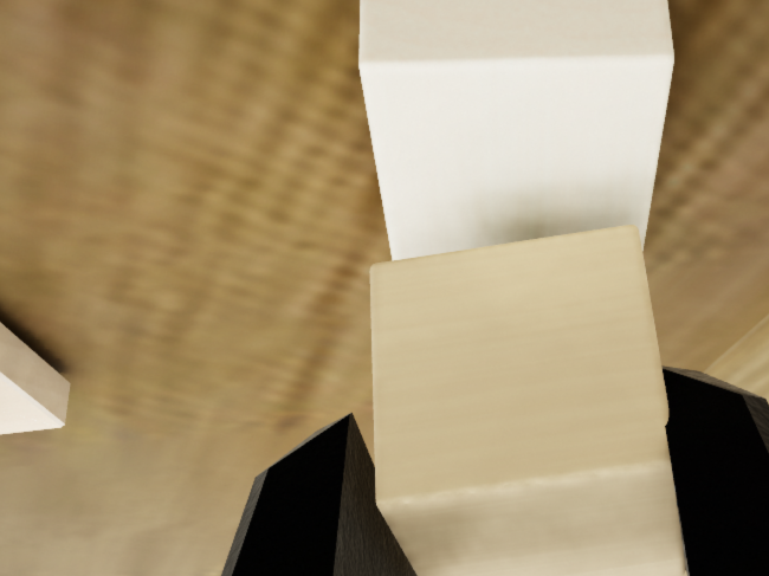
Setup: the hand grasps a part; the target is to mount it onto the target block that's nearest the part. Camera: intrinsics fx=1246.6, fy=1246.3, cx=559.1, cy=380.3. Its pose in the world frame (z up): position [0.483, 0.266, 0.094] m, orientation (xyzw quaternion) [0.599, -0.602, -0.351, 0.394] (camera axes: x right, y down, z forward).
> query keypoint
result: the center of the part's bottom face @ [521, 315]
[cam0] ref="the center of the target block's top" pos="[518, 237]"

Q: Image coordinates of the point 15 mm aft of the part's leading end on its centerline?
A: [533, 432]

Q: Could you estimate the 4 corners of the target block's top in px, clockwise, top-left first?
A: [355, 65], [677, 58], [628, 353], [408, 361]

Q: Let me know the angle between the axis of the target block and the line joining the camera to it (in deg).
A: 57 deg

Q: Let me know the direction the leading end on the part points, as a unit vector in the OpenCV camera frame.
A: [-0.10, -0.85, 0.51]

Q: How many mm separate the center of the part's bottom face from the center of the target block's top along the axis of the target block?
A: 10.4 mm

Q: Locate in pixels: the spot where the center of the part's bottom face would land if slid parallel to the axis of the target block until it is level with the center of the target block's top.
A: [517, 237]

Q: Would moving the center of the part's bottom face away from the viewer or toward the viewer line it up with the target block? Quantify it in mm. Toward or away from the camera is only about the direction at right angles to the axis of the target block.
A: 0.0 mm

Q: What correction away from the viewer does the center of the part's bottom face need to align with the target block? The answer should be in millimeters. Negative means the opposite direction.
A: 0.0

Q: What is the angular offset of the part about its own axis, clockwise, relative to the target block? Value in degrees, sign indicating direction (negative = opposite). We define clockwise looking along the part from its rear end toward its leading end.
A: -8

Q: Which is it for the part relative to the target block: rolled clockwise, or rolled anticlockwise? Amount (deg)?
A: Anticlockwise, 8 deg

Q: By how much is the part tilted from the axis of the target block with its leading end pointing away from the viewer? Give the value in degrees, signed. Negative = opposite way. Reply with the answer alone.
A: 5

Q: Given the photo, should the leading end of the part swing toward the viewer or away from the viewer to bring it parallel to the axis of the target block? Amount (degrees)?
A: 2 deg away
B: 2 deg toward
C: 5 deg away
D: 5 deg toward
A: D

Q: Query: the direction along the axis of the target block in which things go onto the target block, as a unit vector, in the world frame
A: [0.00, 0.00, -1.00]

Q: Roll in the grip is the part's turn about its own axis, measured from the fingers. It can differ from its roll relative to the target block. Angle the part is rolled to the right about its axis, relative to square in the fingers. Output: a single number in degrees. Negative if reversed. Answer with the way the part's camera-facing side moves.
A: 1

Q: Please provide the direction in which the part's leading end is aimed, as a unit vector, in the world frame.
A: [-0.08, 0.04, -1.00]

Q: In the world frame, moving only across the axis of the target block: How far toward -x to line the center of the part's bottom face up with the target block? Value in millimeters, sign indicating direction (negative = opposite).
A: 0.0

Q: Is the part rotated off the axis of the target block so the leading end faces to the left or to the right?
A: Left

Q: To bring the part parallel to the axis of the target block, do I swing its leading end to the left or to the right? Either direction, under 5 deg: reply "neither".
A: neither

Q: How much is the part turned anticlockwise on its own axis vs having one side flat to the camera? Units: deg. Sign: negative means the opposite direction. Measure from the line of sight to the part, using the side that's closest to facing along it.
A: 5
